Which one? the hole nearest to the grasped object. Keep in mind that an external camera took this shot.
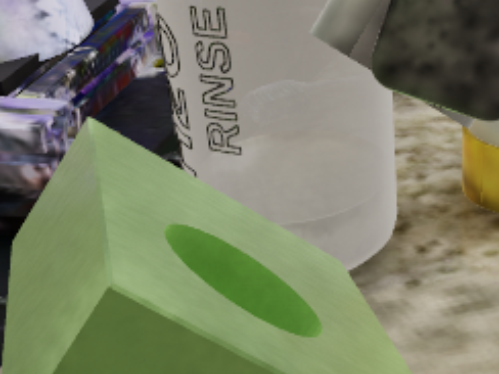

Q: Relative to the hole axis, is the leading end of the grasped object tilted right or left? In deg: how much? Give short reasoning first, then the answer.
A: Leading end at (388, 81)
10 mm back along its center line: (422, 27)
If it were straight, that would be at (424, 28)
The difference has a component of 3.0 px left
At about 6.16 px/mm, that's 3.0 / 6.16 = 0.5 mm
Its rear end leans asin(0.5 / 10) = 3° that way, so its leading end points right
Answer: Right, 3°
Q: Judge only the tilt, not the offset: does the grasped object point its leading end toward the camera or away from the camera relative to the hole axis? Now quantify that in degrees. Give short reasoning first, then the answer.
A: If it were straight, the grasped object would be seen about 88° from end-on
It's seen about 90° from end-on
Its rear end leans 90 - 88 = 2° away from the camera, so its leading end points toward the camera
Answer: Toward, 2°
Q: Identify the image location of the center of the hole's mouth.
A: (244, 278)
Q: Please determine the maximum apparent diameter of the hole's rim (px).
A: 188 px
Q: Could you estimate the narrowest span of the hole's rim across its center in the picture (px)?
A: 48 px
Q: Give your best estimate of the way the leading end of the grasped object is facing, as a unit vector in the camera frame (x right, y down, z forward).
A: [-0.50, 0.83, 0.24]
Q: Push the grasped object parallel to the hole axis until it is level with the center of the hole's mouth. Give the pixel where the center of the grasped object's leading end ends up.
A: (252, 279)
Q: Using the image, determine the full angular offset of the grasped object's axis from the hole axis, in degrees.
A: 4°
